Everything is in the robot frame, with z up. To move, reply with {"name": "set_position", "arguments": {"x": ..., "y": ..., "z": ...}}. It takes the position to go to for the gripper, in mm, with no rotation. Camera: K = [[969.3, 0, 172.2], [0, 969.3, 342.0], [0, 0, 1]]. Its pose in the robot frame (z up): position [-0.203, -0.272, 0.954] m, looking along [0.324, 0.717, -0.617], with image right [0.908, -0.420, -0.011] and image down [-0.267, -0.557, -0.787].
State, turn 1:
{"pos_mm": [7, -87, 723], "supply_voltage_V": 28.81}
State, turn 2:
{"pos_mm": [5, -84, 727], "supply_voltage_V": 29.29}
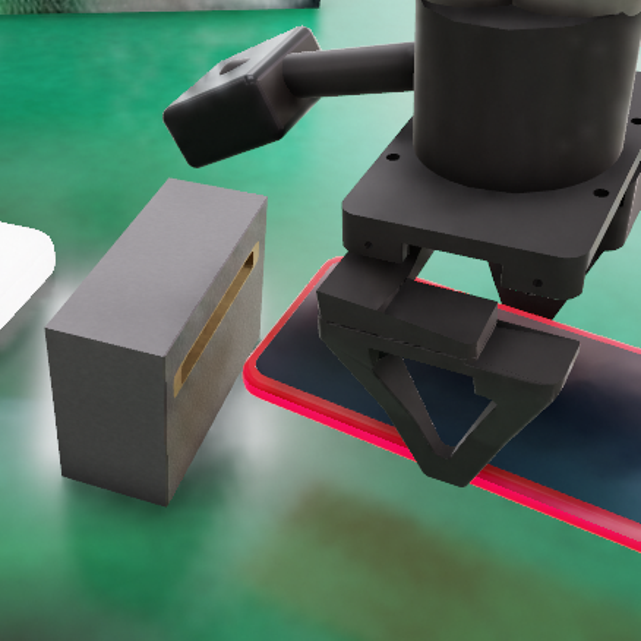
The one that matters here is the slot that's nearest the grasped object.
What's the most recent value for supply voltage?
29.29 V
